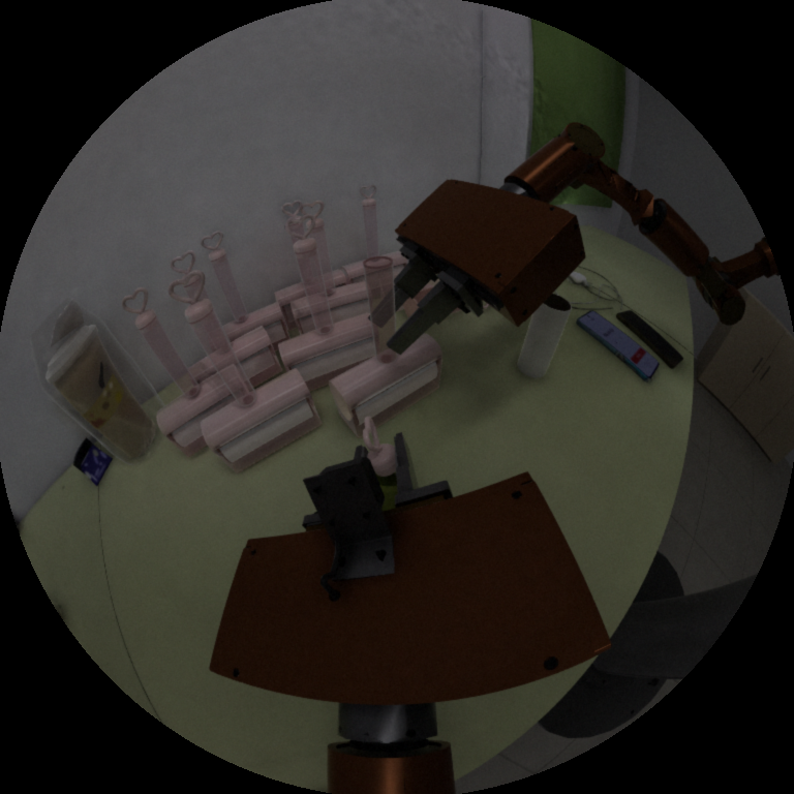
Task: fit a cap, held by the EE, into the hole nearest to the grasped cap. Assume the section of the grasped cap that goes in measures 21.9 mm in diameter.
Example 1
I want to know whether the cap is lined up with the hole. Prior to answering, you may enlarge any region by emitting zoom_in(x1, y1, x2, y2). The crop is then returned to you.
zoom_in(320, 390, 430, 500)
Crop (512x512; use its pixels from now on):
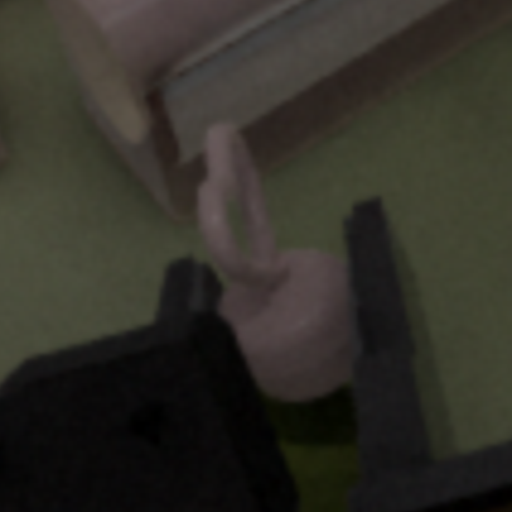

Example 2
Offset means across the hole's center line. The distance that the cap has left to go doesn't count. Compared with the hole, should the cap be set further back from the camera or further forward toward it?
Further back

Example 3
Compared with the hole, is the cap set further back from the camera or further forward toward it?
Further forward

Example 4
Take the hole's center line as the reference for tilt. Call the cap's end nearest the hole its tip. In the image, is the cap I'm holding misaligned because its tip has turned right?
Yes

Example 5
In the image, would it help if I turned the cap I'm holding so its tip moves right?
No

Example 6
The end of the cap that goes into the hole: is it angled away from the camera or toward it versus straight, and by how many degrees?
Away from the camera, 17°

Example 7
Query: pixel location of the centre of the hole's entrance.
(319, 413)

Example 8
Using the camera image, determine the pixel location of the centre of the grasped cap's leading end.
(313, 358)

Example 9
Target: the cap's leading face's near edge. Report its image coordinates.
(319, 397)

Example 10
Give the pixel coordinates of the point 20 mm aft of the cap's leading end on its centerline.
(263, 262)

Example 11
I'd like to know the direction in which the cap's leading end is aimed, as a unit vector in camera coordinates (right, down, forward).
[0.35, 0.83, 0.43]

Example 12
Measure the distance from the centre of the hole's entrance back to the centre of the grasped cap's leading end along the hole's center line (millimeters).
11

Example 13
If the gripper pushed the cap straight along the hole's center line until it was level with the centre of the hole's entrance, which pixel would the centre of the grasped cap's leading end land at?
(312, 422)

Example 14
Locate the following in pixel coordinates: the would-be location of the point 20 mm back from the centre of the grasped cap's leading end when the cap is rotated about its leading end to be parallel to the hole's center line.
(314, 237)
